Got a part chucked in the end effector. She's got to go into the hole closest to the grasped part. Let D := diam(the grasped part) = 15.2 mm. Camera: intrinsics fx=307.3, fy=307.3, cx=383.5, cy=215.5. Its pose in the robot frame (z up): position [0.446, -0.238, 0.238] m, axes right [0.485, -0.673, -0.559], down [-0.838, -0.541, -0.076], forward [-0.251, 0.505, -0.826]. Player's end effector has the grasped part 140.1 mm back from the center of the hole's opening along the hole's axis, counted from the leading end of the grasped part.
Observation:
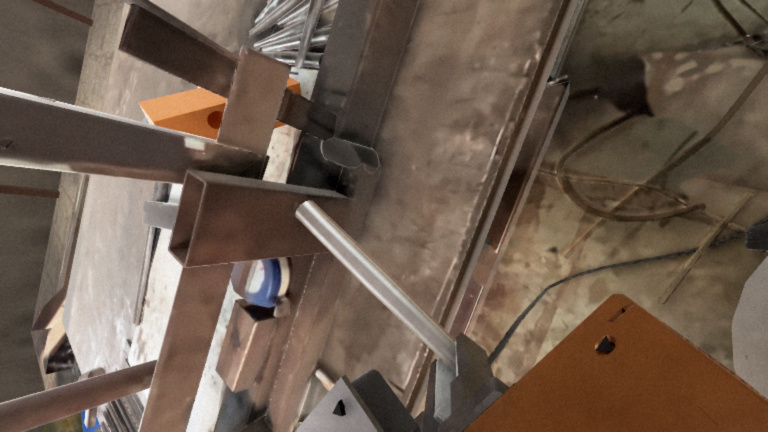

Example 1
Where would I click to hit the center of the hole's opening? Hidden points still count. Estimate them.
(217, 120)
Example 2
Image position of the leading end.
(304, 208)
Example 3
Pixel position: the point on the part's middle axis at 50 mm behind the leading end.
(354, 258)
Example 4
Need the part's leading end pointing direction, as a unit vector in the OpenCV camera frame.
[-0.71, -0.62, 0.33]
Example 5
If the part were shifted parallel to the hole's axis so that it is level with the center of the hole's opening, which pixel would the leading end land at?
(220, 126)
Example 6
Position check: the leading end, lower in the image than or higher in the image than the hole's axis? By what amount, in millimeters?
Lower, 6.4 mm
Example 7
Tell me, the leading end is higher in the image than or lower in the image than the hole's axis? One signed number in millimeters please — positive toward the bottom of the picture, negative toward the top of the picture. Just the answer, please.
6.4
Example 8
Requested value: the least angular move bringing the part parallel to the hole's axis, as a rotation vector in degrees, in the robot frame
[-10, 0, 5]
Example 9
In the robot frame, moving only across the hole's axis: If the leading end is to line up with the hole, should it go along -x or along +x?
+x
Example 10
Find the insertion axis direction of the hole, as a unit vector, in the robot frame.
[0.00, 1.00, 0.00]
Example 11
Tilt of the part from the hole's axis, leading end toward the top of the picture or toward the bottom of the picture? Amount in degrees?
Up, 10.5°
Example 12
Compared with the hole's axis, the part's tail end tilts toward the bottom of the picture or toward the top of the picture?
Down
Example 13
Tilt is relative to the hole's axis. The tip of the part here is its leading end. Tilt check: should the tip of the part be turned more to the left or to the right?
right
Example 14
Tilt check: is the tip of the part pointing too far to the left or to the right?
left
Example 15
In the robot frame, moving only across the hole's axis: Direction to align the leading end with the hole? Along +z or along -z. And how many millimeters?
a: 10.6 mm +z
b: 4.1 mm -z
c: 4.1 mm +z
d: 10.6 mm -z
c
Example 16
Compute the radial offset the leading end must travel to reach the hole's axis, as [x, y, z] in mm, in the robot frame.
[4.9, 0.0, 4.1]
